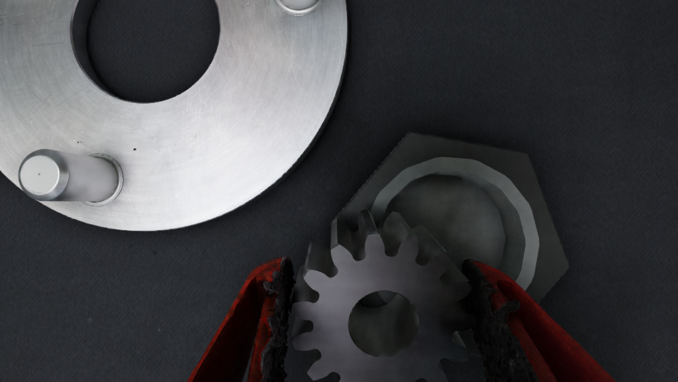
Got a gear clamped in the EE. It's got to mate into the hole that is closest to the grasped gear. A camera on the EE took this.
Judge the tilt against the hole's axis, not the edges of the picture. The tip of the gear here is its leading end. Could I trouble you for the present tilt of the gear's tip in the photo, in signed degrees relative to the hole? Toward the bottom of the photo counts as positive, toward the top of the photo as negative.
-10°
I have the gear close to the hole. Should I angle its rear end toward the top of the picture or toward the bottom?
Top
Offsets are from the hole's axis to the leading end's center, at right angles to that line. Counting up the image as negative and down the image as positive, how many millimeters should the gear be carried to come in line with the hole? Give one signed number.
-10.5 mm
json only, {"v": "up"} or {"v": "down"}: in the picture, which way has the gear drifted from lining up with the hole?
{"v": "down"}
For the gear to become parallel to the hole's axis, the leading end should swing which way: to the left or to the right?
Right
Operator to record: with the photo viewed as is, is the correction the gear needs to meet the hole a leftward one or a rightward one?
Rightward
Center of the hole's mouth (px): [450, 244]
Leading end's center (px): [372, 282]
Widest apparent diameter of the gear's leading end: 148 px
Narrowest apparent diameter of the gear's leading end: 141 px
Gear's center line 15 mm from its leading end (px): [378, 304]
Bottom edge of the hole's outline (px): [451, 318]
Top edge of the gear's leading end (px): [374, 208]
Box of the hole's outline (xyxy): [377, 170, 524, 318]
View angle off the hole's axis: 15 degrees
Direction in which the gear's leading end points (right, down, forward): [-0.01, -0.15, 0.99]
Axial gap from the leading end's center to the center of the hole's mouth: 4.1 mm
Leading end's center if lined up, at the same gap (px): [454, 245]
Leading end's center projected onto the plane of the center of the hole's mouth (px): [372, 279]
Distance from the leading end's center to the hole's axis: 25.4 mm
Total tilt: 10 degrees
